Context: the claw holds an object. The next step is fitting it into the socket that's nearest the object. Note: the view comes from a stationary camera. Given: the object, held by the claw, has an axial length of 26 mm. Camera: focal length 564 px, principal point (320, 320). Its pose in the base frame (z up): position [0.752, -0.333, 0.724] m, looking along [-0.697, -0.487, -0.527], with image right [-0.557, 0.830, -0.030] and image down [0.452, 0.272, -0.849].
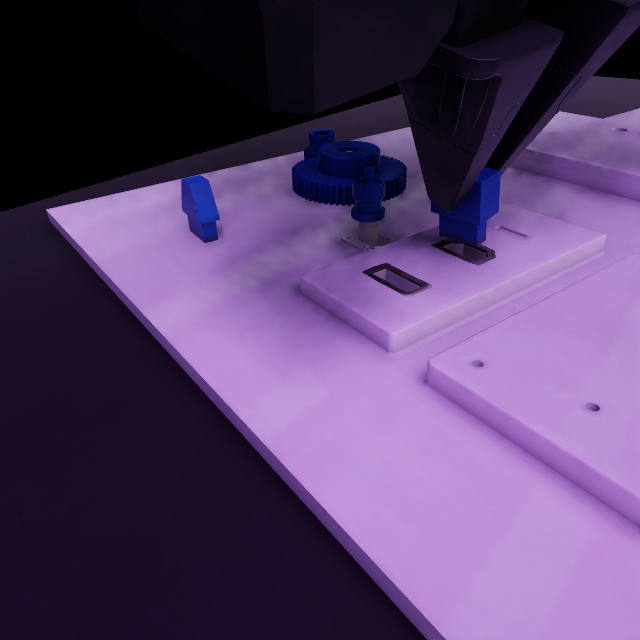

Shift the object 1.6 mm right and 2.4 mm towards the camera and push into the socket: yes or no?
No. That move goes the wrong way. Swing the object's back end 5 degrees right and 7 degrees away from the camera, pivoting on its leading end. Shift the object 1.6 mm right and 2.4 mm away from the camera. Then slide it straight in.

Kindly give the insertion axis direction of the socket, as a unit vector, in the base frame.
[0.00, 0.00, -1.00]

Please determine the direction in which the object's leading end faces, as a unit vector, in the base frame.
[-0.14, 0.04, -0.99]

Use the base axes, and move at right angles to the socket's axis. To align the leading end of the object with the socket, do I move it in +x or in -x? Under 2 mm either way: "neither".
-x
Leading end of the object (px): (463, 236)
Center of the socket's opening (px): (466, 249)
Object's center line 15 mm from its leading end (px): (464, 199)
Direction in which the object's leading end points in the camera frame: [0.14, 0.79, 0.60]

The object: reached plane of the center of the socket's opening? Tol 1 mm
No
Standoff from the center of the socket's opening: 6.4 mm
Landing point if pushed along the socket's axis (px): (462, 252)
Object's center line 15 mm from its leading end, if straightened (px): (468, 197)
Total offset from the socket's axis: 2.9 mm
